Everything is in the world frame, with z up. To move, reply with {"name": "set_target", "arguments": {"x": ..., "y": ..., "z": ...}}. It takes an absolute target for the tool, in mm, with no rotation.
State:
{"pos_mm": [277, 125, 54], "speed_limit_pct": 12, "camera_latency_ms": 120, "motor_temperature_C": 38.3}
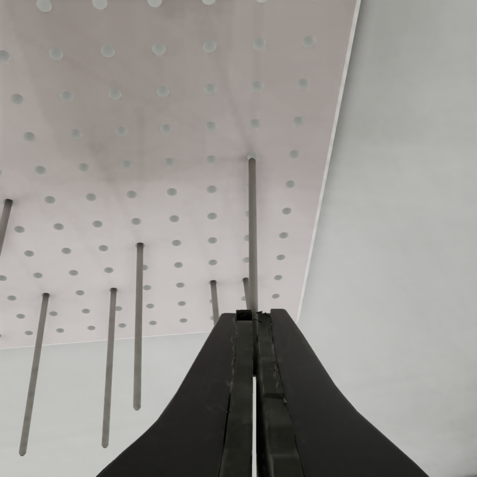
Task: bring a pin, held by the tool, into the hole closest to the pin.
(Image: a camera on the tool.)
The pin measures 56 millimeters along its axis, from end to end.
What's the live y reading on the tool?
125
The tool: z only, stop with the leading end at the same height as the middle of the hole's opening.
{"name": "set_target", "arguments": {"x": 277, "y": 125, "z": 53}}
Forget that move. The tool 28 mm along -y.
{"name": "set_target", "arguments": {"x": 277, "y": 97, "z": 54}}
